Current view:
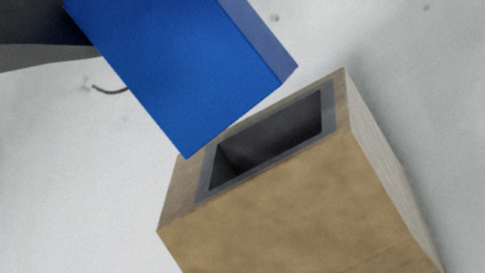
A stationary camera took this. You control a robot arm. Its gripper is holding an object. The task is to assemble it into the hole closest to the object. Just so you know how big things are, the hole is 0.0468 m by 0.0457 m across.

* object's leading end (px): (244, 111)
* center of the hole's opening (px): (266, 138)
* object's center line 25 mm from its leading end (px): (202, 58)
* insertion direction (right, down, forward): [0.50, 0.82, 0.28]
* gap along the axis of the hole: 12 mm
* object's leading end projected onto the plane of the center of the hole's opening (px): (260, 137)

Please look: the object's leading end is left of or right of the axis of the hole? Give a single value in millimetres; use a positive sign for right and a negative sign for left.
-2

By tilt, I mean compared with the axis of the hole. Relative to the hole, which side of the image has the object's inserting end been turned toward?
Right

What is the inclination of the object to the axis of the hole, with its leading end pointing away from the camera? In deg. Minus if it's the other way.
-13

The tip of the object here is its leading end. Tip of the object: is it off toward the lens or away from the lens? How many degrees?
Toward the lens, 13°

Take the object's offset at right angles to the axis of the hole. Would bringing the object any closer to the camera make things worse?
No

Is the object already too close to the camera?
No

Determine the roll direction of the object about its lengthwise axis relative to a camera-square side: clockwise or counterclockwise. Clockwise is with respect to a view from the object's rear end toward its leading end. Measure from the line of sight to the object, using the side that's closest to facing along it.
clockwise
